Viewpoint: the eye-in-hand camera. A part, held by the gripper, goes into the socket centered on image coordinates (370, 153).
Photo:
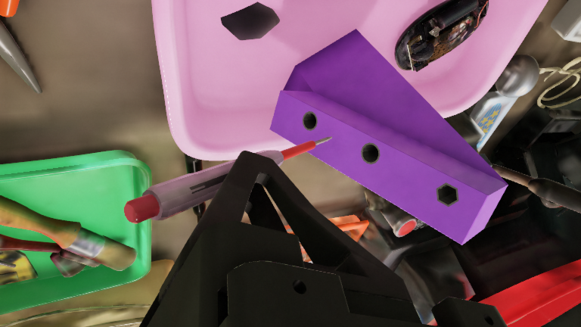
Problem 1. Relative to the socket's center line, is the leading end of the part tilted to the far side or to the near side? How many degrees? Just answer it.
far side, 7°
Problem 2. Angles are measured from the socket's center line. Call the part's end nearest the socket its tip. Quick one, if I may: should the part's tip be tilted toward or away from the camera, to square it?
Toward
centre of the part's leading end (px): [331, 137]
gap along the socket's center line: 12.4 mm
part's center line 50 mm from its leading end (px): [282, 155]
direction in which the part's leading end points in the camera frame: [0.55, -0.23, 0.80]
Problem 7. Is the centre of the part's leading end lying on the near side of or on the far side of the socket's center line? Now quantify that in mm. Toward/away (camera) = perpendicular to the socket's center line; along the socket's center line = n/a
far side, 16.6 mm
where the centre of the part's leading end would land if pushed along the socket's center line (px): [343, 136]
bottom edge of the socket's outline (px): [371, 162]
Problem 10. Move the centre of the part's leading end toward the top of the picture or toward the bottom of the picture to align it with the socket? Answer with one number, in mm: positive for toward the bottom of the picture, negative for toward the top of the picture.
11.9
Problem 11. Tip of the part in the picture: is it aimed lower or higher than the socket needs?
higher
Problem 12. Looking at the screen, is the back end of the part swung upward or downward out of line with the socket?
downward
